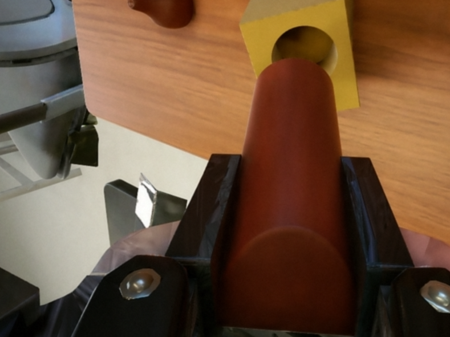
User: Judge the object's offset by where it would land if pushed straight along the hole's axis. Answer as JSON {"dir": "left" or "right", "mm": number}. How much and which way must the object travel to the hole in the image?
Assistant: {"dir": "right", "mm": 3.5}

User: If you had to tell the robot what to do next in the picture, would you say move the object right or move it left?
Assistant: I'd say move it right.

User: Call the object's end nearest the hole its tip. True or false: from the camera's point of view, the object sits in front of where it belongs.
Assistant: True

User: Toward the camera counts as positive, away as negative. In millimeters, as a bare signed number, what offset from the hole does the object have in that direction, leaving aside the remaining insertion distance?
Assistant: 2.1

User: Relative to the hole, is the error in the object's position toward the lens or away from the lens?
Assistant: Toward the lens

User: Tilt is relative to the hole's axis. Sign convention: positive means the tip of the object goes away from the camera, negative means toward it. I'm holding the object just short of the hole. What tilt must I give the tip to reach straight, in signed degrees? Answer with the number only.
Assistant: 4

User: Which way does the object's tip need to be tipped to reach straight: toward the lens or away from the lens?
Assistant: Away from the lens, by 4°.
